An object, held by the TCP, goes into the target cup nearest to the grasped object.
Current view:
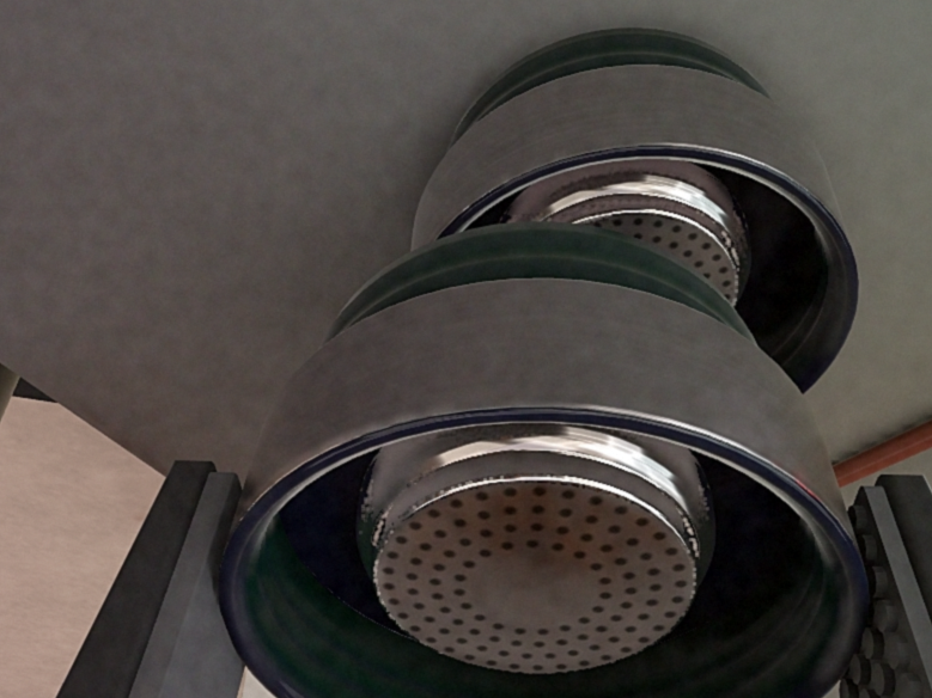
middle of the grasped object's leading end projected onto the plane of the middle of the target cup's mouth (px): [531, 304]
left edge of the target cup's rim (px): [417, 349]
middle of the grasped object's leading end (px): [532, 410]
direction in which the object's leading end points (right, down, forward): [0.07, -0.70, 0.71]
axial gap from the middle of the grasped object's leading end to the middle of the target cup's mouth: 20.5 mm

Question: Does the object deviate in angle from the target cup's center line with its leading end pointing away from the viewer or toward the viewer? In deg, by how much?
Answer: 8 degrees away

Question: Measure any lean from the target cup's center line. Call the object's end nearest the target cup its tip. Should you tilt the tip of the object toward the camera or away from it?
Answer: toward
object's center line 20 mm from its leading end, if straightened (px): [534, 535]
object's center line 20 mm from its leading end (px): [532, 521]

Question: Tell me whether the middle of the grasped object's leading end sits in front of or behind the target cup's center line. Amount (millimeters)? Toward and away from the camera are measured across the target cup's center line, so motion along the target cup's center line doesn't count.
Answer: 8.1 mm in front

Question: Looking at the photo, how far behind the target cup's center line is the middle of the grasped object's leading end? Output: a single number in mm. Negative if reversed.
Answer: -8.1

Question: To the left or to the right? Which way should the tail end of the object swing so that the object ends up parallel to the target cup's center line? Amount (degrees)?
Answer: 0 degrees
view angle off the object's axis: 42 degrees
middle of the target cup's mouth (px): [623, 335]
